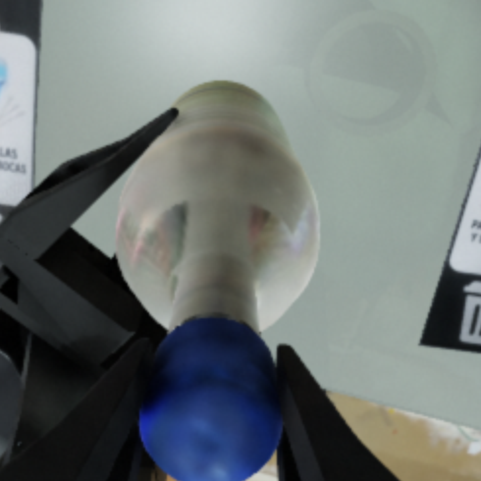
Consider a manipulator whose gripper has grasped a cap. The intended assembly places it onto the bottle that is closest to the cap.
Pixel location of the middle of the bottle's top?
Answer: x=213, y=353

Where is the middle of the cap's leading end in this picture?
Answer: x=213, y=373

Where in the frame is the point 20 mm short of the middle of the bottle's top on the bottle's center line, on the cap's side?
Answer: x=210, y=433

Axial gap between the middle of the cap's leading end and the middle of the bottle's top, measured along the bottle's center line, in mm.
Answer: 8 mm

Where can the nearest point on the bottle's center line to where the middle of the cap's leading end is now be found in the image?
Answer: x=212, y=381

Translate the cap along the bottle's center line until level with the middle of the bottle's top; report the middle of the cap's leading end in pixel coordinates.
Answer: x=214, y=346

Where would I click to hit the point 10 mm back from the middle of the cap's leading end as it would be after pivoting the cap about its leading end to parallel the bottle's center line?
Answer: x=211, y=414

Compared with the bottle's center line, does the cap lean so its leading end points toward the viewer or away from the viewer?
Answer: away

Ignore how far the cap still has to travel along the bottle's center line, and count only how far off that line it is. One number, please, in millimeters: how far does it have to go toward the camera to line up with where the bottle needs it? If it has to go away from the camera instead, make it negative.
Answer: -2 mm

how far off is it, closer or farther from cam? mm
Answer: closer, 2 mm
